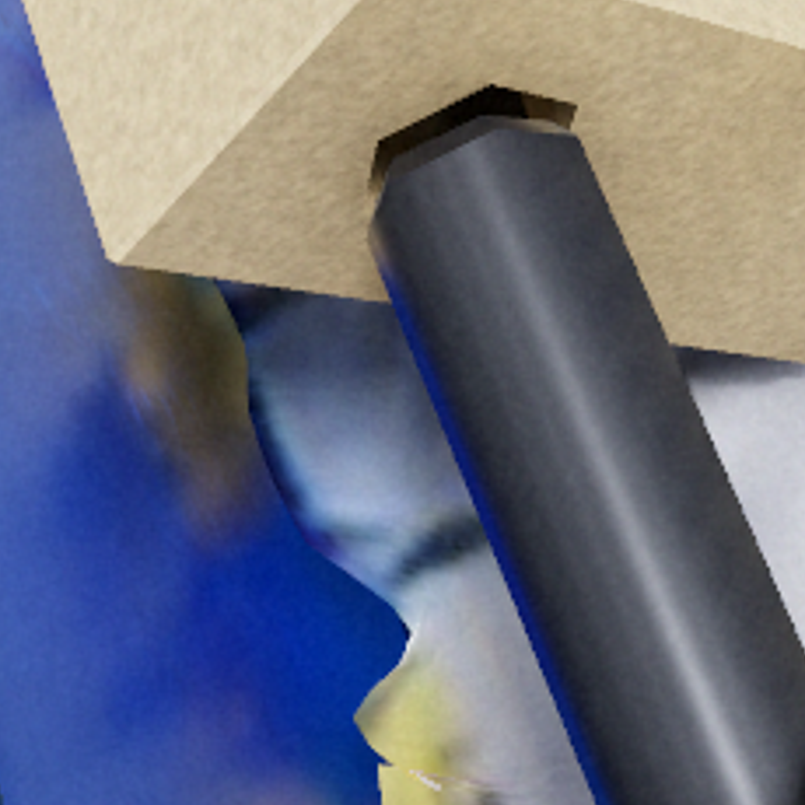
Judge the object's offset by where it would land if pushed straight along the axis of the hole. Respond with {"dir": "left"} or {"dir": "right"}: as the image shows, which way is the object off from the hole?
{"dir": "left"}
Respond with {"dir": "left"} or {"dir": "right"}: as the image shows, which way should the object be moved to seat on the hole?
{"dir": "right"}
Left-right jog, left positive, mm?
-1 mm
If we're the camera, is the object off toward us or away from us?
toward us
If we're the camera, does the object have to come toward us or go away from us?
away from us
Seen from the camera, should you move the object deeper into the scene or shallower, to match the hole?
Deeper
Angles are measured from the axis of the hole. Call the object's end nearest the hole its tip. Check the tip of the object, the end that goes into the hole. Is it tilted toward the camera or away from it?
Toward the camera
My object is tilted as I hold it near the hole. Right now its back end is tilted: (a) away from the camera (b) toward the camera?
a
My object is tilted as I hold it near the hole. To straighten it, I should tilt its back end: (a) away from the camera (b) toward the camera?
b
